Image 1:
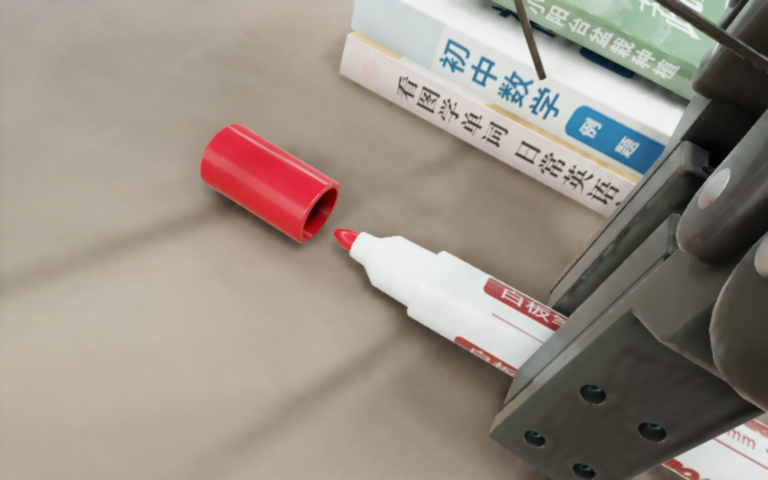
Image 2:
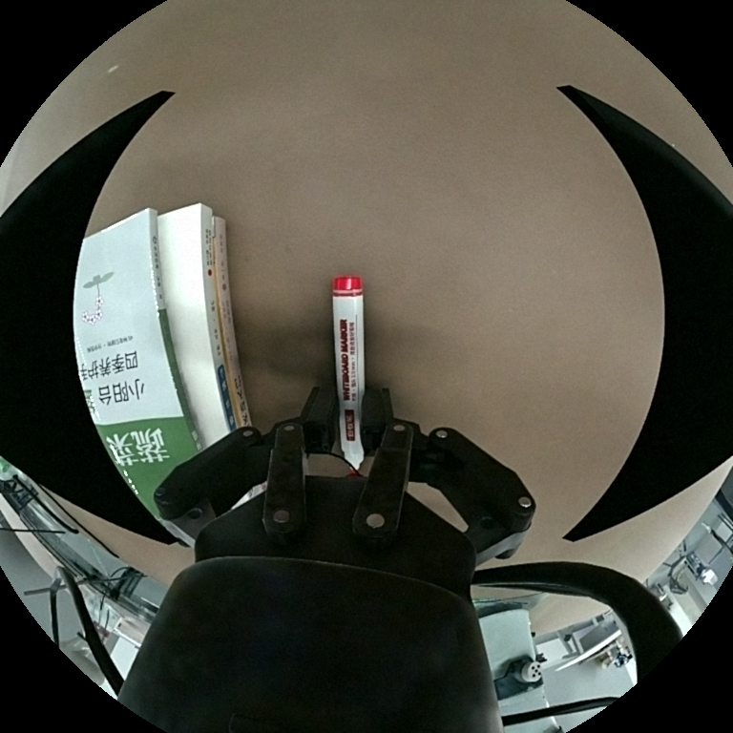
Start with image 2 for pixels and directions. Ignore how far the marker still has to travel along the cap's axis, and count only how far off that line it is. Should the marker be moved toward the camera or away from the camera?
toward the camera

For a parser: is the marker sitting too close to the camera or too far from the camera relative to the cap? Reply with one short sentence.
It is too far from the camera.

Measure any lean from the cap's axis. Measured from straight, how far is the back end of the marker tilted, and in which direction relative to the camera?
4°, toward the camera

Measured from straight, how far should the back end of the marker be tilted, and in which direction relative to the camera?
4°, away from the camera
